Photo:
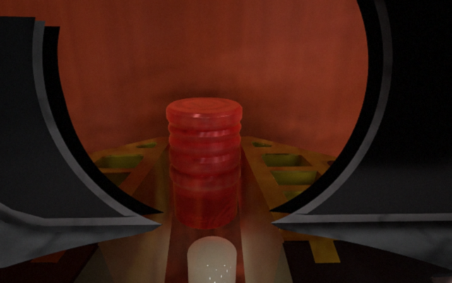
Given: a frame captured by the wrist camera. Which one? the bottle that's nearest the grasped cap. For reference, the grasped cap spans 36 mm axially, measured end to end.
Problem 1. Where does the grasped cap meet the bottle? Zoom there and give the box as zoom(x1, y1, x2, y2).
zoom(60, 33, 310, 283)
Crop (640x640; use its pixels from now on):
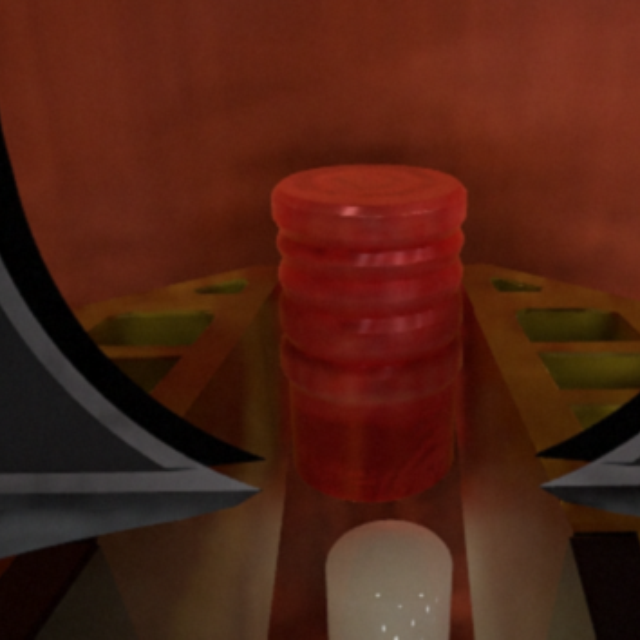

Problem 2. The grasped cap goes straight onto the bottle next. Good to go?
Not yet. Tilt the grasped cap's tail end 4 degrees nearer to the camera, pivoting on its lower end. Shift the grasped cap 2.1 mm to the right and 2.9 mm further from the camera. Then push it straight on.
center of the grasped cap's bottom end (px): [374, 456]
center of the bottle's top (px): [389, 562]
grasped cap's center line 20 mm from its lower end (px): [372, 315]
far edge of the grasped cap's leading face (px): [375, 415]
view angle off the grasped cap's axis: 57 degrees
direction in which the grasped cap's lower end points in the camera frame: [-0.01, 0.94, 0.34]
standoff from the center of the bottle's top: 21.0 mm
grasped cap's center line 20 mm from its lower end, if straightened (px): [374, 320]
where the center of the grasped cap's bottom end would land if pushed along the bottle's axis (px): [374, 578]
